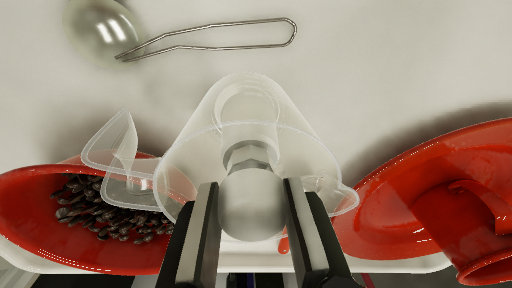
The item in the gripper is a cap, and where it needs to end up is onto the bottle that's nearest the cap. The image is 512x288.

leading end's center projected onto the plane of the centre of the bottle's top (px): (251, 172)
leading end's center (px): (252, 194)
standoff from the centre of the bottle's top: 14.2 mm
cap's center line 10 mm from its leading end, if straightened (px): (253, 213)
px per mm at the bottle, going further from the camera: 1.3
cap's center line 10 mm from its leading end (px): (253, 212)
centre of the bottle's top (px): (251, 176)
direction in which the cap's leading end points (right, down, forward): [-0.04, -0.54, 0.84]
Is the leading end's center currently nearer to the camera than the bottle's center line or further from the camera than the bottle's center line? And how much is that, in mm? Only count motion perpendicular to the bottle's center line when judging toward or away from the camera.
nearer, 3.0 mm
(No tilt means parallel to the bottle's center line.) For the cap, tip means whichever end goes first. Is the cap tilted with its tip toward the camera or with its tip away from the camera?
It's tilted 4.2° with its tip away from the camera.
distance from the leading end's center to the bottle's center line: 3.0 mm
